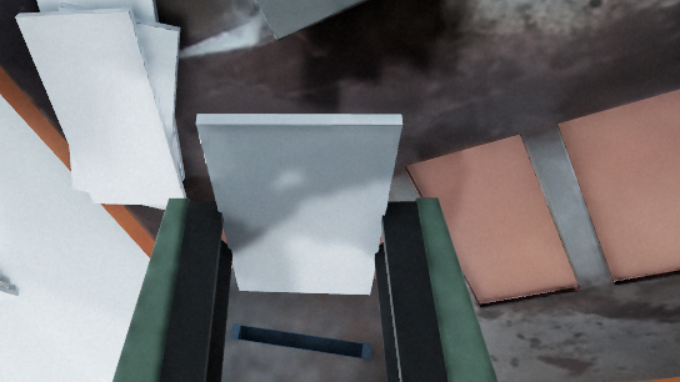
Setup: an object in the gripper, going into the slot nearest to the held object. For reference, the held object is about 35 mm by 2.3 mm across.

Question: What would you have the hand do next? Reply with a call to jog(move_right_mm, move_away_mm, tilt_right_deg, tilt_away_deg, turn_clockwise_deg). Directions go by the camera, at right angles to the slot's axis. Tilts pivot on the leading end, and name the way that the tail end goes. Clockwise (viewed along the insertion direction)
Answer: jog(0.0, 1.7, 2, 15, 6)
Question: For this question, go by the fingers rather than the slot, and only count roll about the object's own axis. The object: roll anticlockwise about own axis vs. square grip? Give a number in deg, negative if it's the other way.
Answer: -1.2
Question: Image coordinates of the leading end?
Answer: (304,288)
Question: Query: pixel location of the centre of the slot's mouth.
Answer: (300,341)
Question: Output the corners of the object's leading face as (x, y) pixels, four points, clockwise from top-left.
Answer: (240,282), (369,286), (369,295), (239,290)
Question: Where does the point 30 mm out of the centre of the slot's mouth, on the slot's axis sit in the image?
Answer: (304,279)
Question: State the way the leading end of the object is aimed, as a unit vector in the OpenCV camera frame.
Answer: [0.07, 0.62, 0.78]
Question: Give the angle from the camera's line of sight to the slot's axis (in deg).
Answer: 31.7°
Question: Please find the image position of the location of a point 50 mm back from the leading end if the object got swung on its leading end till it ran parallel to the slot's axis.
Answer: (314,148)
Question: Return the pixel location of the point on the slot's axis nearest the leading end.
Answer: (304,283)
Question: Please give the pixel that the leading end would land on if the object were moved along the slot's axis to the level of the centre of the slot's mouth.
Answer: (299,346)
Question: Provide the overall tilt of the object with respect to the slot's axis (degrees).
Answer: 14.9°
